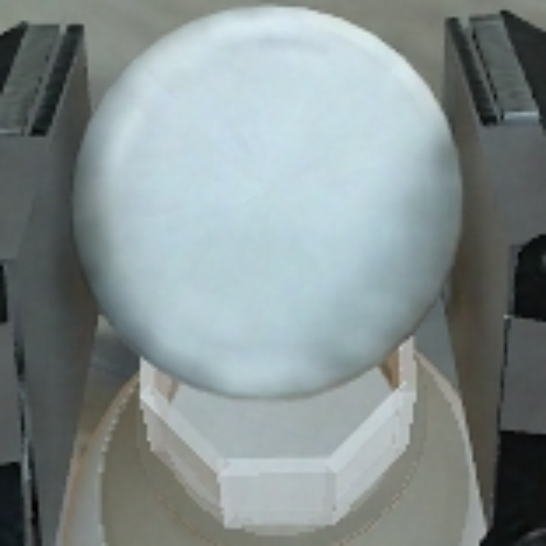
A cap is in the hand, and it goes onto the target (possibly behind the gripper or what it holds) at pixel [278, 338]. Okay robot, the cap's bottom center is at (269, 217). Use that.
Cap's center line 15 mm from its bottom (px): (268, 196)
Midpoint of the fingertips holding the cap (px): (270, 167)
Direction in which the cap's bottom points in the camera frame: [-0.08, 0.28, 0.96]
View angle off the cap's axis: 7 degrees
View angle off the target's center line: 24 degrees
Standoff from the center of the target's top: 10 mm
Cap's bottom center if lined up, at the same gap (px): (276, 291)
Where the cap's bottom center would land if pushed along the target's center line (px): (271, 267)

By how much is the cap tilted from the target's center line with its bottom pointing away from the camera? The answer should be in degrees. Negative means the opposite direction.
22

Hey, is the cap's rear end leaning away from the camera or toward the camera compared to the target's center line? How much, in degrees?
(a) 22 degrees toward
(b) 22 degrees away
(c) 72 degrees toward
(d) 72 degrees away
a

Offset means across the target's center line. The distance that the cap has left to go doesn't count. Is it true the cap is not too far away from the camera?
No

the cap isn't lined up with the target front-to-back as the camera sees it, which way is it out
back, away from the camera
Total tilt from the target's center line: 22 degrees
